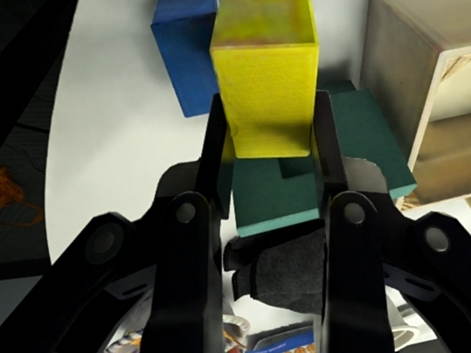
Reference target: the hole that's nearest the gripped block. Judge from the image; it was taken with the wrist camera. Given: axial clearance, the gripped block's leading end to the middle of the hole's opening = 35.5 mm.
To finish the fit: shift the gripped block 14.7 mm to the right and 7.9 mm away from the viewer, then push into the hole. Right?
Not yet. Tilt the gripped block's rear end 5.6° toward the viewer, pivoting on its leading end. Turn it 11.3° anticlockwise, as seen from its rear end. Then make that move, and slide it straight in.

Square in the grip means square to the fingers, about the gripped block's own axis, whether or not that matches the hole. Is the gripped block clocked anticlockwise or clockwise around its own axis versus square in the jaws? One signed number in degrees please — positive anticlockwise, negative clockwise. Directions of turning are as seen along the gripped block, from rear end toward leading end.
0.8

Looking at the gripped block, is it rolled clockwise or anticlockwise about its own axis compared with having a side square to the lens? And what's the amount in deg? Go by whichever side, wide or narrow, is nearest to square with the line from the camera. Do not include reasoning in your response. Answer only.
3.7° clockwise
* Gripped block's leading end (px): x=272, y=126
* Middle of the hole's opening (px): x=304, y=143
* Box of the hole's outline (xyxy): [269, 112, 342, 179]
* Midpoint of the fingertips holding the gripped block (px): x=271, y=104
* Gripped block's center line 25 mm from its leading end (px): x=269, y=88
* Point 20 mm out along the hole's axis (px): x=305, y=125
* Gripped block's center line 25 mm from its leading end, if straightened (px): x=268, y=94
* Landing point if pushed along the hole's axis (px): x=275, y=158
